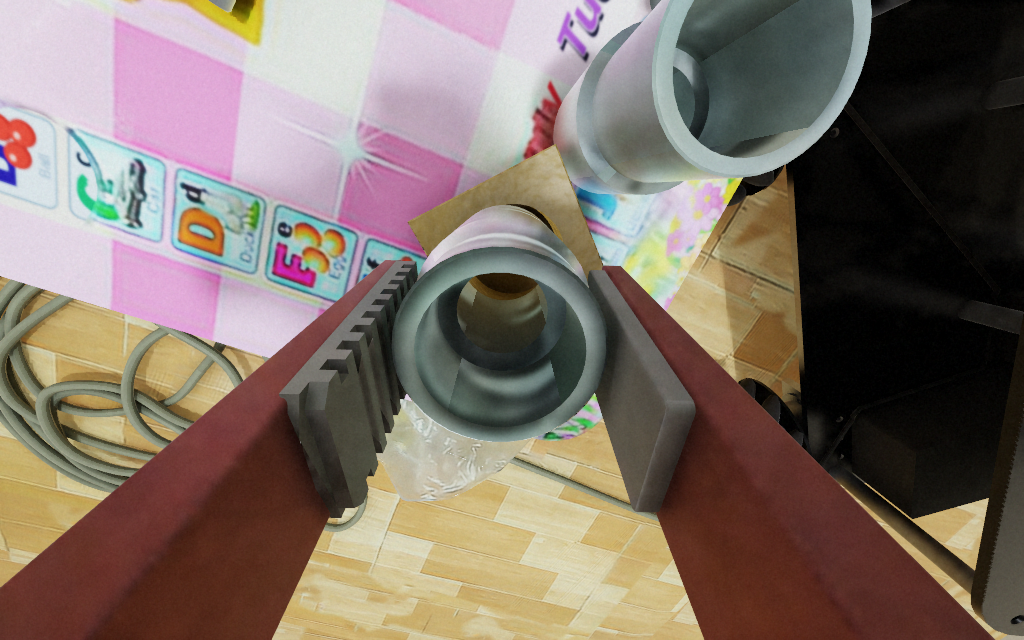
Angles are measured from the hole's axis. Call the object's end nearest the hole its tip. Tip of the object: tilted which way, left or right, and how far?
1.9° to the right
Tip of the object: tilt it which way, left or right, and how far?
1.9° to the left
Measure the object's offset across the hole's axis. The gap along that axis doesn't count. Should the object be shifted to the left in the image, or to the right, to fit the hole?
It should be shifted to the right.
